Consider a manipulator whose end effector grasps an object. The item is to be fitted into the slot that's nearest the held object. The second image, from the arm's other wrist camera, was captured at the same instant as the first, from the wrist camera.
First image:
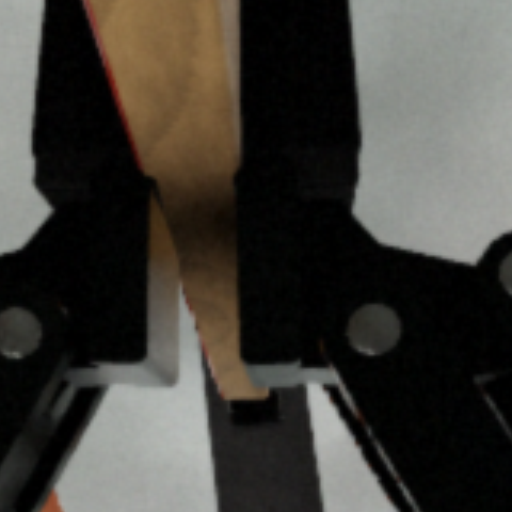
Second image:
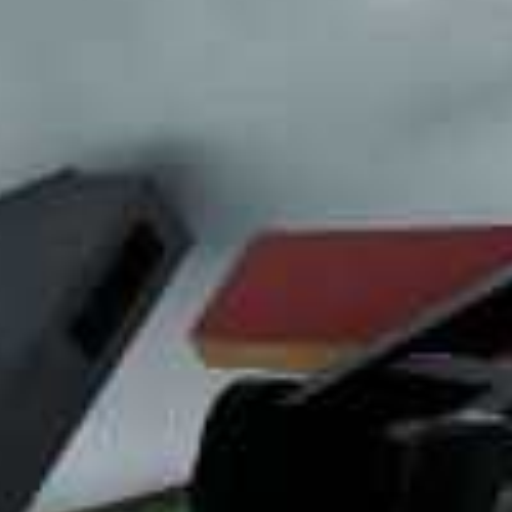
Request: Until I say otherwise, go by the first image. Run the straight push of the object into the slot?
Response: No. Swing the object's tail end 3° down in the image, pivoting on its leading end. Twist it 6° counterclockwise, as seen from its tail end. Then push it straight in.

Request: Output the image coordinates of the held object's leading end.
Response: (244, 324)

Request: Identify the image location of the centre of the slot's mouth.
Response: (248, 354)

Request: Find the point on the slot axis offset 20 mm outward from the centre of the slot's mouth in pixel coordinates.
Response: (246, 333)

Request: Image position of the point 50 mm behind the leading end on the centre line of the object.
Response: (223, 201)

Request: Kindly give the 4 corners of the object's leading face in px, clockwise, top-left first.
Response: (222, 253), (266, 252), (268, 399), (221, 399)

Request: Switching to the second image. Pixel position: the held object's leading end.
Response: (229, 297)

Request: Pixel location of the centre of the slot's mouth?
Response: (117, 288)

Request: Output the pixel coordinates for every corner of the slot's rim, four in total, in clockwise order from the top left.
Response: (141, 215), (166, 249), (92, 365), (64, 331)

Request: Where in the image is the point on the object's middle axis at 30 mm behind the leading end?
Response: (395, 300)

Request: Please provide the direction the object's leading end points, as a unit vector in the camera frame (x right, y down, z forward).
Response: [-0.71, 0.14, 0.69]

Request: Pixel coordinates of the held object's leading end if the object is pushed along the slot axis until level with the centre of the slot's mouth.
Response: (118, 287)

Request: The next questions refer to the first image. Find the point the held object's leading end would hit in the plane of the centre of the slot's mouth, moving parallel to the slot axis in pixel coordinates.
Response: (248, 353)
